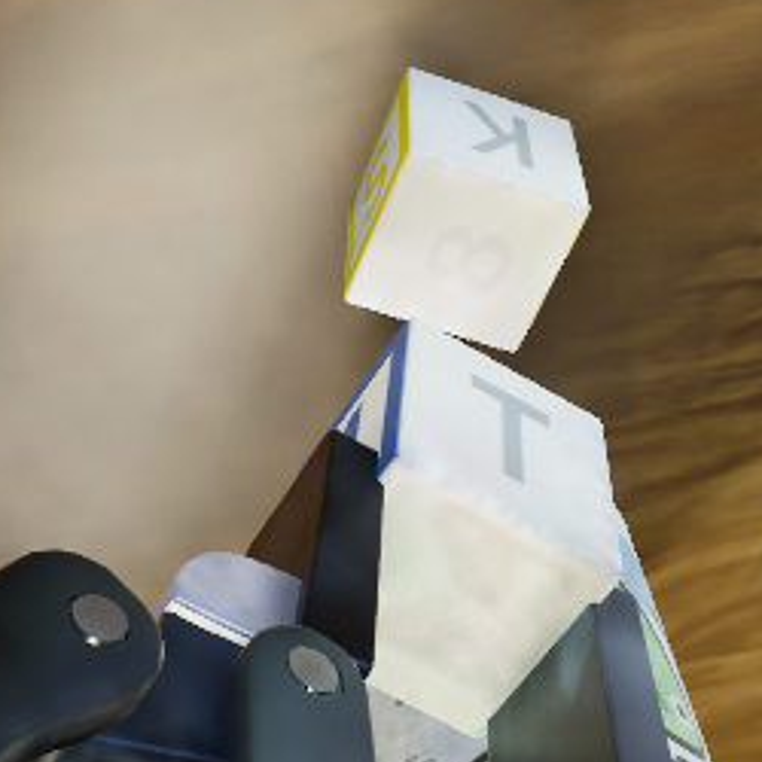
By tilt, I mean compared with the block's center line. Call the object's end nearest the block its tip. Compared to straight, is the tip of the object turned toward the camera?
No
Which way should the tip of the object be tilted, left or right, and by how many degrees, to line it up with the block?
Left, 3 degrees
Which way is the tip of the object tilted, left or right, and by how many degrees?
Right, 3 degrees
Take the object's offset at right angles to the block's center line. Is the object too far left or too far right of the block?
left
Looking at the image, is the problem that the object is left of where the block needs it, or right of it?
It's left of it.
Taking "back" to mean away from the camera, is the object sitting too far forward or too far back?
too far back
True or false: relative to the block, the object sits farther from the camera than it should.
True
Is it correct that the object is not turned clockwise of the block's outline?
No
